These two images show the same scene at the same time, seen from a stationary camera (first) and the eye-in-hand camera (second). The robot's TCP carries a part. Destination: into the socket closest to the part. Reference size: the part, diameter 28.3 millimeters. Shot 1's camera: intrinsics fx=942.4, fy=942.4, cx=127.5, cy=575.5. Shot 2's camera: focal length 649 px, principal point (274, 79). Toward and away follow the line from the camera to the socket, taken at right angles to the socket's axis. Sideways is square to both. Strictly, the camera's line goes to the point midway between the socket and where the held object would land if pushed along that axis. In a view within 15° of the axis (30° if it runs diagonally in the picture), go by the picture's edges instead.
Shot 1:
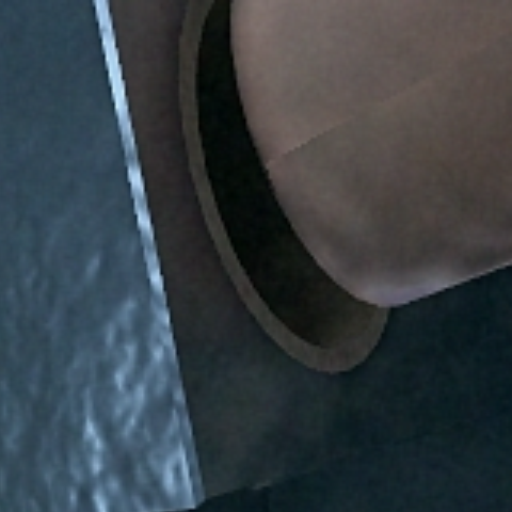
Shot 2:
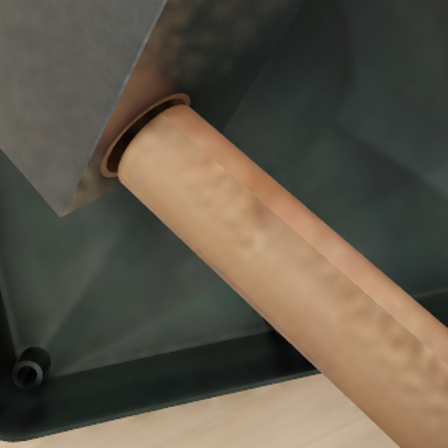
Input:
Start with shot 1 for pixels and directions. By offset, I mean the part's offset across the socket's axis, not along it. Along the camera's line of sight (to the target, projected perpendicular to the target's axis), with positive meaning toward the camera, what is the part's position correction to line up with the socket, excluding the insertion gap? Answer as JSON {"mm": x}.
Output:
{"mm": -1}
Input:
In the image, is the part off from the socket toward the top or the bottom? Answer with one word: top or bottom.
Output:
top
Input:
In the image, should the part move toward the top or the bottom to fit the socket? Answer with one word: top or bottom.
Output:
bottom
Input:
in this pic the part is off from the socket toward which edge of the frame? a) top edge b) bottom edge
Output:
a
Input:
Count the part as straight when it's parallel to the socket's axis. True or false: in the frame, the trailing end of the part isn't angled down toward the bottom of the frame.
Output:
True
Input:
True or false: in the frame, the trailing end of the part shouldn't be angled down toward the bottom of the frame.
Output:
False
